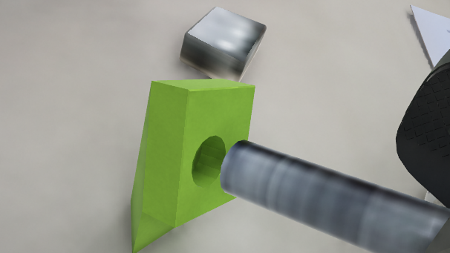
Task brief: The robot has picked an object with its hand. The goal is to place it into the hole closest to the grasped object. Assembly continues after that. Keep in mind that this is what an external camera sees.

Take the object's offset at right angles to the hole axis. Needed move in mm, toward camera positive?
-3.0 mm
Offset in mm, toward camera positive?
3.0 mm
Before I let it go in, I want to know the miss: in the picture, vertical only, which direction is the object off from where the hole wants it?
Up
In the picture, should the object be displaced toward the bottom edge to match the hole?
Yes
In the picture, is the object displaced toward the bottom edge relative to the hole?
No
